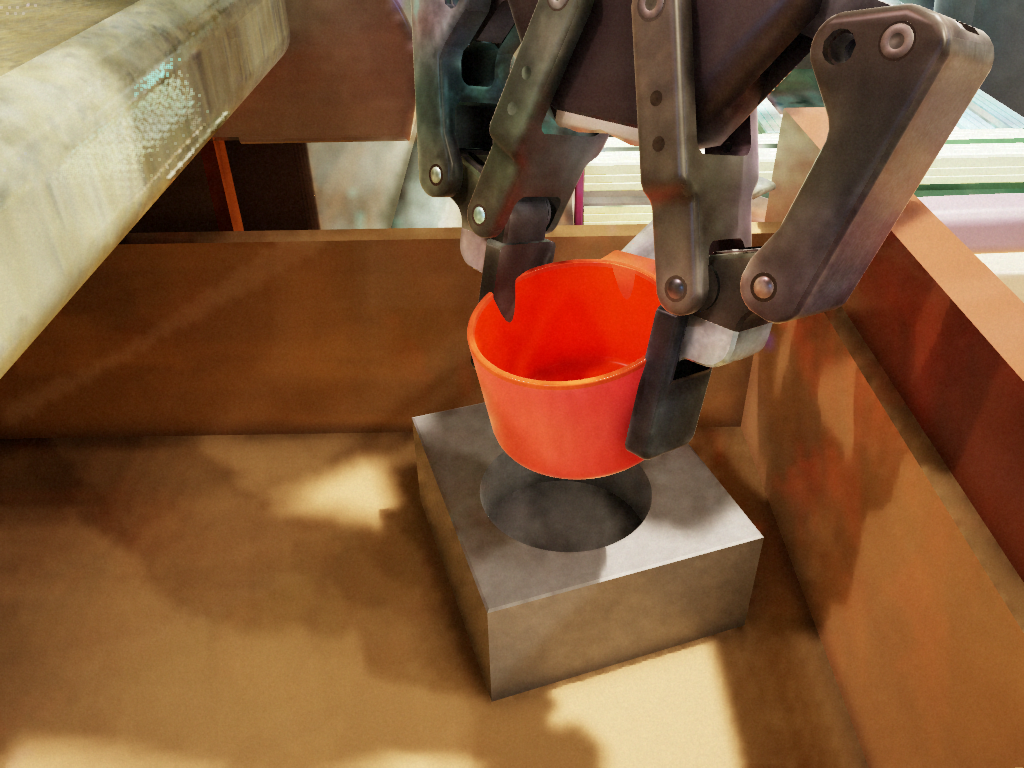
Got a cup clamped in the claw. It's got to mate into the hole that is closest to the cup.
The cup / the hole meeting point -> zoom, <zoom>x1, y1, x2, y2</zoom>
<zoom>400, 120, 990, 710</zoom>
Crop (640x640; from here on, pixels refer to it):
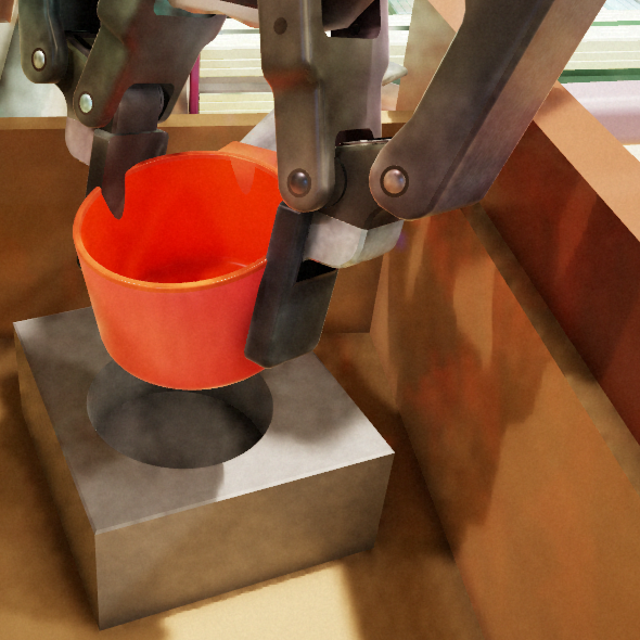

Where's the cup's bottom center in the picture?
(200, 323)

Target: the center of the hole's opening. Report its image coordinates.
(179, 400)

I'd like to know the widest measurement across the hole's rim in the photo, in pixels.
187

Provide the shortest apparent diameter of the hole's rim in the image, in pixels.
126

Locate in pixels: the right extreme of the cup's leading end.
(296, 318)

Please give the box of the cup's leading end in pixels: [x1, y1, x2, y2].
[107, 263, 296, 394]

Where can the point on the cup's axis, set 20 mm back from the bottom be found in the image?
(192, 263)

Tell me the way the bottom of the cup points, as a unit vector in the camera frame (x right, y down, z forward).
[0.16, 0.75, 0.64]

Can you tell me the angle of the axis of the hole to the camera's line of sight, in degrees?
48

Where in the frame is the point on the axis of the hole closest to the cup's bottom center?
(182, 286)

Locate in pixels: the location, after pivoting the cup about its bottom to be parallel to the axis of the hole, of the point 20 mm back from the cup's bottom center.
(203, 258)

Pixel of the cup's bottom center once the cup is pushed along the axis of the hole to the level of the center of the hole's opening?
(195, 439)

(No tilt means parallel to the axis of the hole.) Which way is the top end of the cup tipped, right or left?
It's tipped left.

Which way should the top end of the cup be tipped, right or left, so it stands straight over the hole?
It should be tipped right.

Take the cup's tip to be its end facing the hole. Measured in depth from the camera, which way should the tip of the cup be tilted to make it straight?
Toward the camera

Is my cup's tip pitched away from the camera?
Yes.

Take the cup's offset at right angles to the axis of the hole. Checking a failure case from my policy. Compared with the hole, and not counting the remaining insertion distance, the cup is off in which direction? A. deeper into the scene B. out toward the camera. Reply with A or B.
B

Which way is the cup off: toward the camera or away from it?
Toward the camera, 16.2 mm.
